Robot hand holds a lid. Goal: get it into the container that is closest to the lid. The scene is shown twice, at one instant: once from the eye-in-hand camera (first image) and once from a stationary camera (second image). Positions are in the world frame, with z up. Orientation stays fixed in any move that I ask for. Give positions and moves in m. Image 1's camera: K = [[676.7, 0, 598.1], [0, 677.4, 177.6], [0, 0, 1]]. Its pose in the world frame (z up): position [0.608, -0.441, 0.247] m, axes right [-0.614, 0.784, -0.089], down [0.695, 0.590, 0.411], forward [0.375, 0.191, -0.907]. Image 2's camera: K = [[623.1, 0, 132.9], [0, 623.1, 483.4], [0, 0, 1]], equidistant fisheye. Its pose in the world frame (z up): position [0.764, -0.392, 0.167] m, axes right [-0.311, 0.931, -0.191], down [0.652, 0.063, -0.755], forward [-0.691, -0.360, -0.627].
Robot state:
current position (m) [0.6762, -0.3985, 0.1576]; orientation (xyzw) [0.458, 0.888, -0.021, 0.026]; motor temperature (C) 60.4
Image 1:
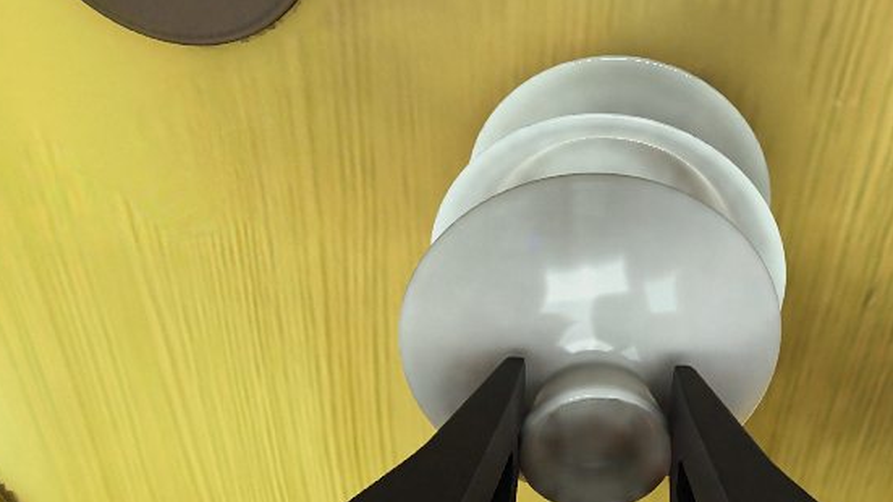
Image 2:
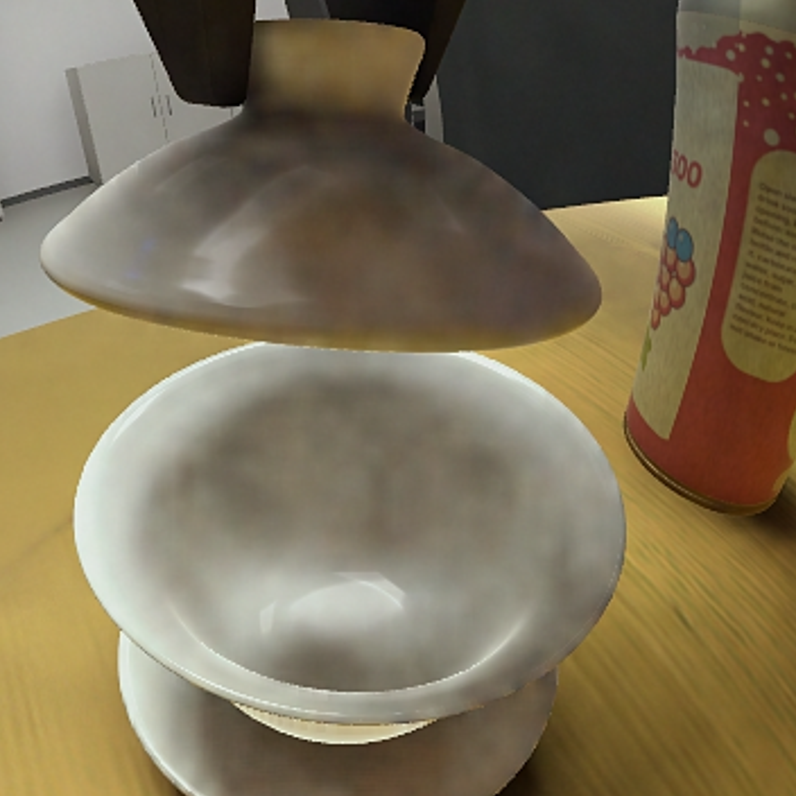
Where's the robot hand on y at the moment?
-0.3985 m
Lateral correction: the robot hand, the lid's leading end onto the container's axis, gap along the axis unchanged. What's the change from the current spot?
[0.0060, 0.0041, 0.0000]
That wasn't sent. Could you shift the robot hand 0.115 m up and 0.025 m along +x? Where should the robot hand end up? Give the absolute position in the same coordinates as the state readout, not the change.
[0.7012, -0.3985, 0.2726]
